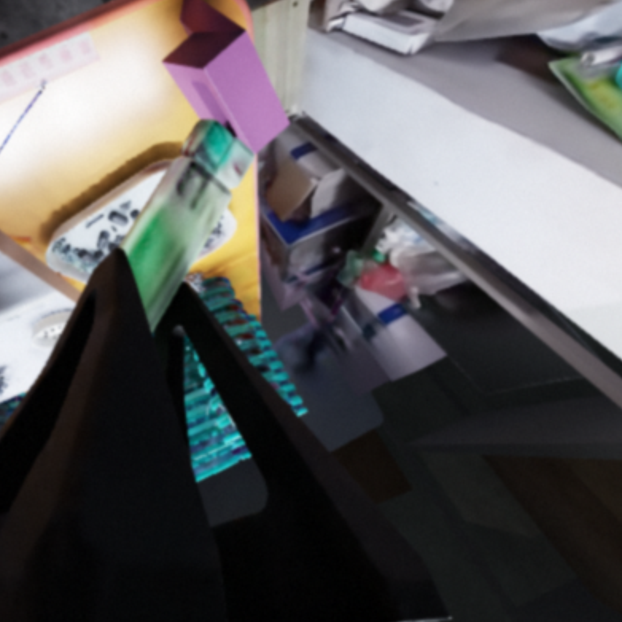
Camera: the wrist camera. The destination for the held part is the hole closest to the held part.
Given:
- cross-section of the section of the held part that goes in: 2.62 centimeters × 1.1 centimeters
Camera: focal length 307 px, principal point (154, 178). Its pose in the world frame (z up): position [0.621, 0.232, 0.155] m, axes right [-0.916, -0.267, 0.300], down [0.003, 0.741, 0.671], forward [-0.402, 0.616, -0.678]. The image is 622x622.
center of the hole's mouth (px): (214, 110)
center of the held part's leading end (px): (230, 135)
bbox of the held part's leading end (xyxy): [204, 115, 255, 153]
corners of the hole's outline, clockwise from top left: (188, 79), (206, 83), (240, 140), (222, 131)
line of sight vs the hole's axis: 74.0°
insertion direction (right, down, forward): [0.75, -0.66, -0.01]
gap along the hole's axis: 6 mm
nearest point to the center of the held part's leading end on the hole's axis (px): (205, 118)
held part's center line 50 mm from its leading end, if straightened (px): (131, 222)
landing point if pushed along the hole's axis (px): (241, 125)

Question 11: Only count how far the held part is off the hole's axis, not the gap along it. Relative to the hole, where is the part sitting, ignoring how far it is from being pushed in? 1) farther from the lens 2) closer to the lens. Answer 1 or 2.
2

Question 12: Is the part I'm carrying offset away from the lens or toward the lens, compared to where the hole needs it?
It's offset toward the lens.

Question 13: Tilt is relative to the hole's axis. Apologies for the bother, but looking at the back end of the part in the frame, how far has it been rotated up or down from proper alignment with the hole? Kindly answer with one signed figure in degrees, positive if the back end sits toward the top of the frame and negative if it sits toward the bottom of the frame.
-16.5°

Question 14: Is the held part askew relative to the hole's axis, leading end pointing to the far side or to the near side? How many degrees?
far side, 6.1°

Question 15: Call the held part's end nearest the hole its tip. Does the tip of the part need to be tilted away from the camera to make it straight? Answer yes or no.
no

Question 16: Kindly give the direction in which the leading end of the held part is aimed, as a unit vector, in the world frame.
[-0.53, -0.71, -0.47]

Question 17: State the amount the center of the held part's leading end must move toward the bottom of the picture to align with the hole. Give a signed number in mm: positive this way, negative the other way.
-12

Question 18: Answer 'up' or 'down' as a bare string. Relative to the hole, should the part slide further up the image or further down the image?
up

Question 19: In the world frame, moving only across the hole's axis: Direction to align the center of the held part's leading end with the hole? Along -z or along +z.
-z

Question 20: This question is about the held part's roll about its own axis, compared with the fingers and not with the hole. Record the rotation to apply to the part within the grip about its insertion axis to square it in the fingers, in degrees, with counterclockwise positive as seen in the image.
+6.6°

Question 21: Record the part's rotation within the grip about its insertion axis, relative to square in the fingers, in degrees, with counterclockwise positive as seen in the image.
-6.6°

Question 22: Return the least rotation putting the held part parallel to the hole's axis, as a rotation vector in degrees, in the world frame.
[-10, 12, -7]
